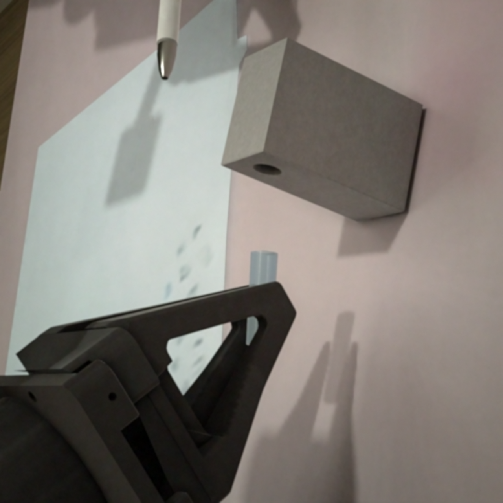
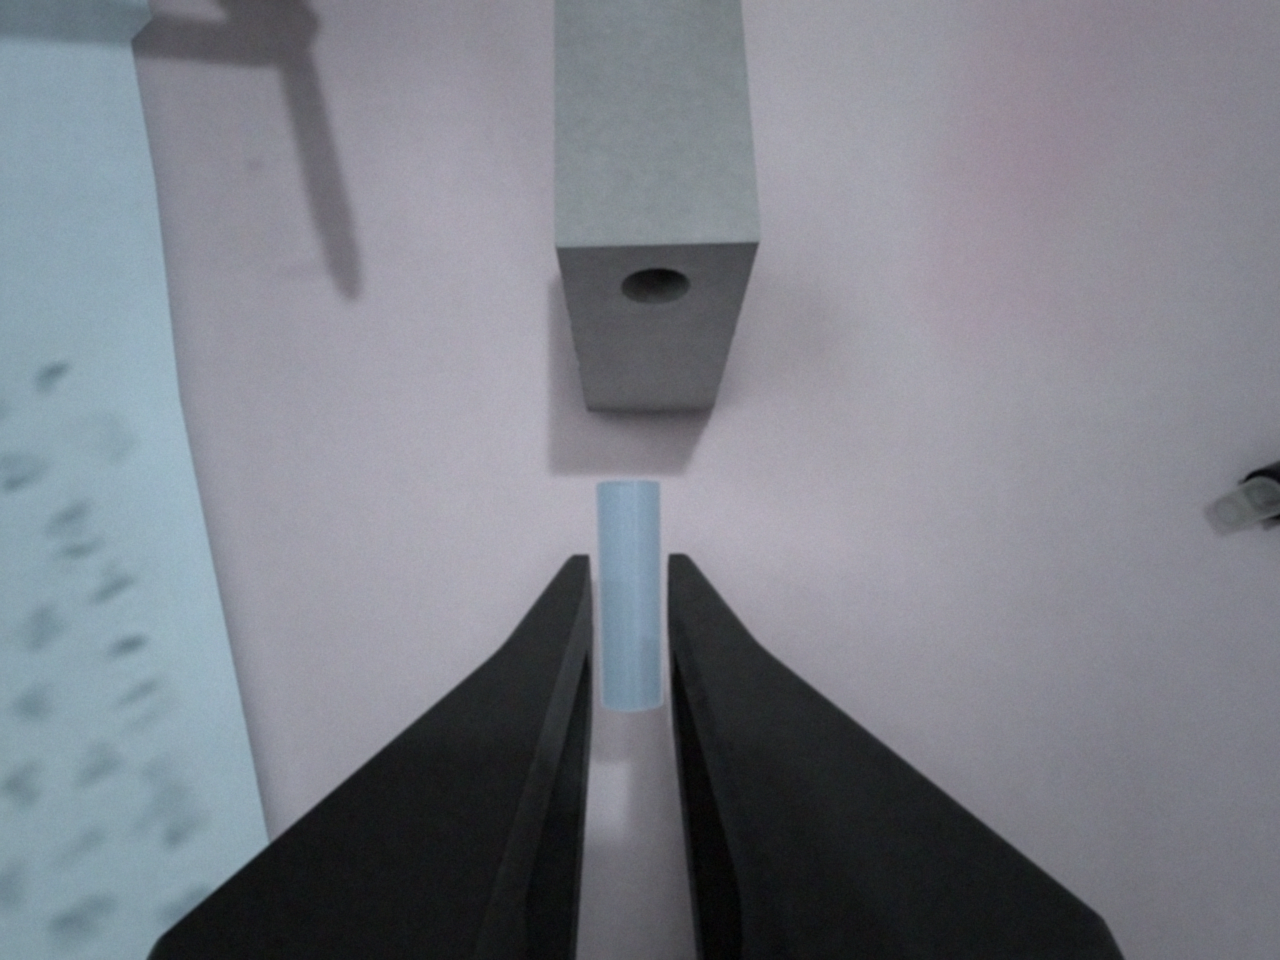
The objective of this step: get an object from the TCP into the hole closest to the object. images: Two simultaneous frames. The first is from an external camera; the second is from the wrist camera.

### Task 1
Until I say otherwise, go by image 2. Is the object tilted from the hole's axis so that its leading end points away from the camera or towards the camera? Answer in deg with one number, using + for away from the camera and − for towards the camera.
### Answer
-10

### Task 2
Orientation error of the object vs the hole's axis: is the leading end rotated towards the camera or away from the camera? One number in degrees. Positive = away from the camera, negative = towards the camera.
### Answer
-10

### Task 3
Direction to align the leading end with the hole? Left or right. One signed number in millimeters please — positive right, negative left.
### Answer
5.2

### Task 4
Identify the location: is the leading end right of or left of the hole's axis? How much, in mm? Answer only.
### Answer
5.2 mm left

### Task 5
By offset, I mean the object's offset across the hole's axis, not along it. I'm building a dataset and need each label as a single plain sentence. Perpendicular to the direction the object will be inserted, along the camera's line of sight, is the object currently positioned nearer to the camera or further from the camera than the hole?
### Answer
It is positioned further from the camera.

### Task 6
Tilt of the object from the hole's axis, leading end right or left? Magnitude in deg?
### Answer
1 degree right
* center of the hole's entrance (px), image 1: (267, 169)
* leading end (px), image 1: (264, 251)
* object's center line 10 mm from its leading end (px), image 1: (262, 279)
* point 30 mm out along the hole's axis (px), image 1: (250, 248)
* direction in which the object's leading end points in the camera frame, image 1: [0.06, -0.99, 0.16]
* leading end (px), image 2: (627, 479)
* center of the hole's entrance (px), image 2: (655, 287)
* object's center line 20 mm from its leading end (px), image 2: (630, 612)
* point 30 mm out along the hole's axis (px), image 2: (663, 478)
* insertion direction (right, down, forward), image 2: [-0.03, -0.96, 0.26]
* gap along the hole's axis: 27.6 mm
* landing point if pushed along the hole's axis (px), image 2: (623, 316)
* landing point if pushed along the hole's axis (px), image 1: (279, 180)
